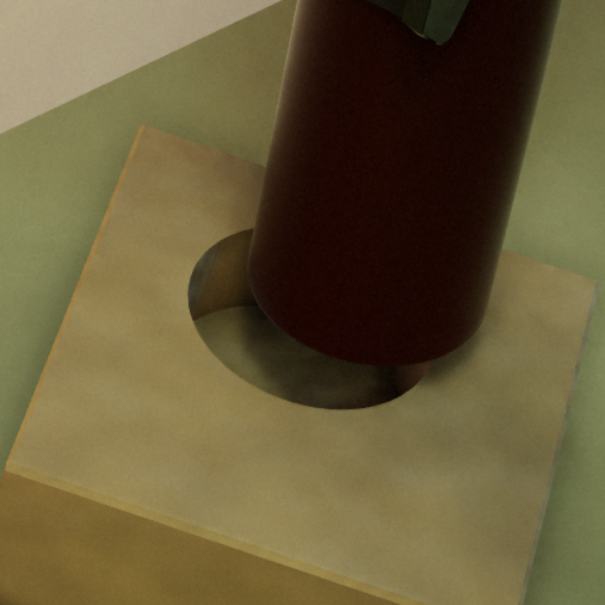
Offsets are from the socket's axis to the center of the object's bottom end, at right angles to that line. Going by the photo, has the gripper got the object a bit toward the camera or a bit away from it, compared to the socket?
A bit away from the camera, 1.5 mm.
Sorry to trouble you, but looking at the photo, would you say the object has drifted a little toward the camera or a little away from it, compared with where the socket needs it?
away
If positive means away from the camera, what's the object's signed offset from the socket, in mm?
+1.5 mm
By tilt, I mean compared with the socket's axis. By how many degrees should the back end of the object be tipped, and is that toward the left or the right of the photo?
6°, toward the right.
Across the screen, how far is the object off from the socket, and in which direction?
4.6 mm to the right
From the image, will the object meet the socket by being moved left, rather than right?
Yes
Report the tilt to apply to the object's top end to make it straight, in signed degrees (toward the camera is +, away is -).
+2°
